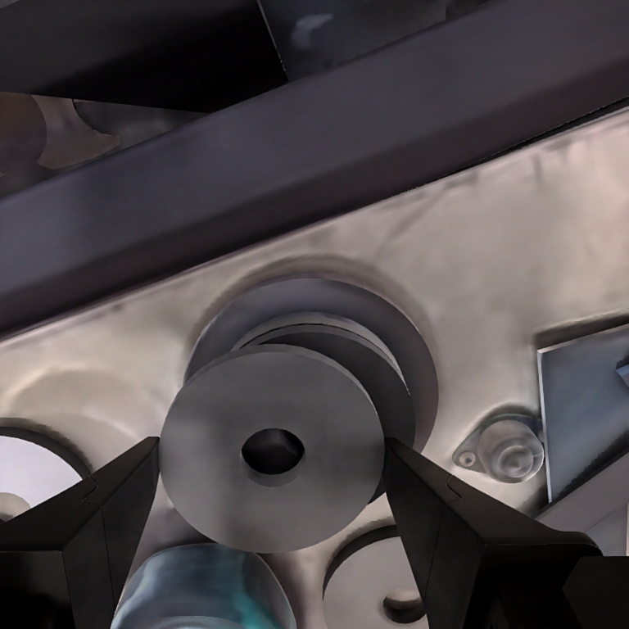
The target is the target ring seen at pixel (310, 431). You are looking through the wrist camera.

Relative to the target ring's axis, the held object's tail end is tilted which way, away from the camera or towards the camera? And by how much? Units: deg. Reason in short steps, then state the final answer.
Leading end at (272, 446)
10 mm back along its center line: (273, 461)
If it were straight, that would be at (271, 462)
The difference has a component of 0.7 px towards the camera
At about 2.7 px/mm, that's 0.7 / 2.7 = 0.3 mm
Its tail end leans asin(0.3 / 10) = 2° that way, so its leading end points away from the camera
Answer: Towards, 2°

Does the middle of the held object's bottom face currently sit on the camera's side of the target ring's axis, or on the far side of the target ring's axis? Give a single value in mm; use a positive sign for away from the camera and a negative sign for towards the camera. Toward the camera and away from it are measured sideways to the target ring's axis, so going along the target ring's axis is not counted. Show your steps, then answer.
Leading end at (272, 446), target ring at (310, 431)
Gap along the axis ≈ 6.9 mm
Pushed straight on, it lands at (274, 436)
Its miss has a component of 6.2 px away from the camera
Scale that way ≈ 2.53 px/mm
Offset = 6.2 / 2.53 = 2.5 mm
Answer: 2.5

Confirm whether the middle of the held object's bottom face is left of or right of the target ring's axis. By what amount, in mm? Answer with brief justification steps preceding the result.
Leading end at (272, 446), target ring at (310, 431)
Gap along the axis ≈ 6.9 mm
Pushed straight on, it lands at (274, 436)
Its miss has a component of 35.7 px left
Scale that way ≈ 2.85 px/mm
Offset = 35.7 / 2.85 = 12.5 mm
Answer: Left, 12.5 mm

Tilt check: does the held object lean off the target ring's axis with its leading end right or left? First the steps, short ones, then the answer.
Leading end at (272, 446)
10 mm back along its center line: (273, 461)
If it were straight, that would be at (271, 462)
The difference has a component of 1.8 px right
At about 3.09 px/mm, that's 1.8 / 3.09 = 0.6 mm
Its tail end leans asin(0.6 / 10) = 3° that way, so its leading end points left
Answer: Left
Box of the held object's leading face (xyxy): [162, 344, 380, 539]
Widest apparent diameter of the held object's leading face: 218 px
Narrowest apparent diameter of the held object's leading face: 194 px
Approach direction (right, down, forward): [-0.01, -0.31, 0.95]
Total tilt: 4°
